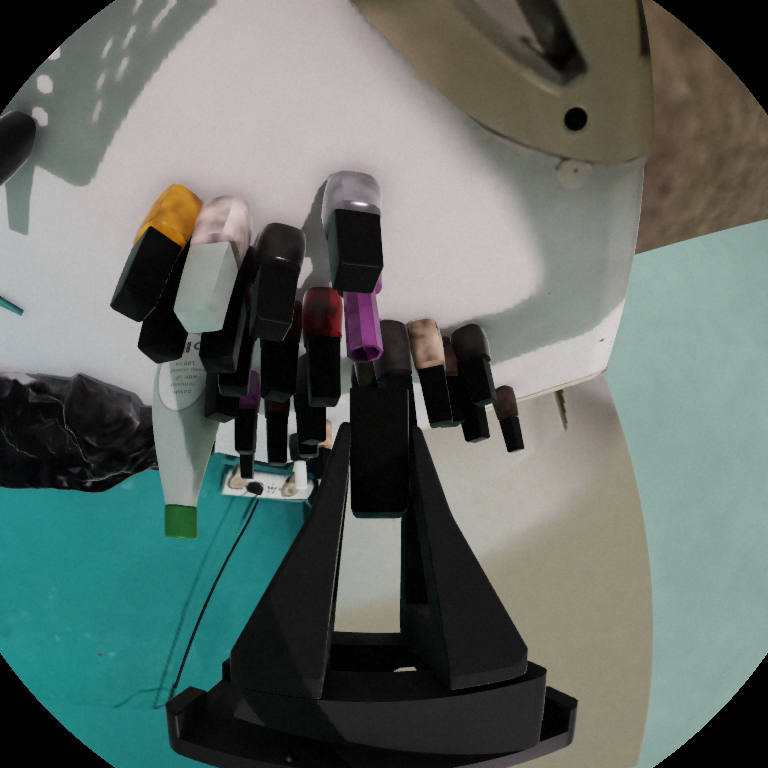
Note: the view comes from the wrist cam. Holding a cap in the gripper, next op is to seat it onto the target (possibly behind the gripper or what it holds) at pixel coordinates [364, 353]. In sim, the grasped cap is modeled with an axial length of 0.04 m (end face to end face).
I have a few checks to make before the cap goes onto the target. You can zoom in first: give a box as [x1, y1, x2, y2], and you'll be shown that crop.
[210, 250, 550, 590]
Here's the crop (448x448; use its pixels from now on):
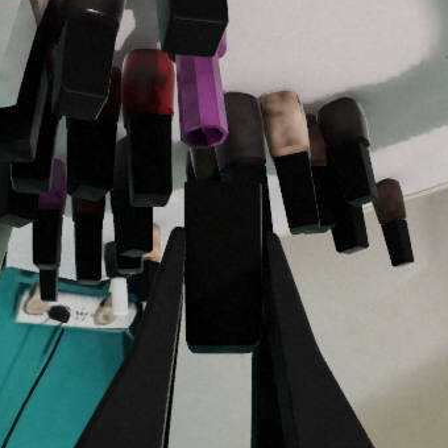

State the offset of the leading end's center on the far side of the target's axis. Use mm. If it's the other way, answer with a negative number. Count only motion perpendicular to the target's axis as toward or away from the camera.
-8.8

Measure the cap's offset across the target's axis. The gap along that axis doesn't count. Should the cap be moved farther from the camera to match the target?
Yes

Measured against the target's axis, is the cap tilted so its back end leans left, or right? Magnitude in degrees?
Left, 6°

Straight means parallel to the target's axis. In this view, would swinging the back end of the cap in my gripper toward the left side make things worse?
Yes

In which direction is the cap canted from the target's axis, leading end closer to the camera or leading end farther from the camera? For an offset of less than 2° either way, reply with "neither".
Farther

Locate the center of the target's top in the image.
[204, 137]

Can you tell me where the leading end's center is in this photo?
[221, 199]

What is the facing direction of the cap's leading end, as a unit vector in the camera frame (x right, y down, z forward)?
[-0.01, -0.85, 0.52]

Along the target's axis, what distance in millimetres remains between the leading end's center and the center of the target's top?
25.1 mm

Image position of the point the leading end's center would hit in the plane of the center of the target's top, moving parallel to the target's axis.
[212, 121]

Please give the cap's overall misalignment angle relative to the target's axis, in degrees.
9°
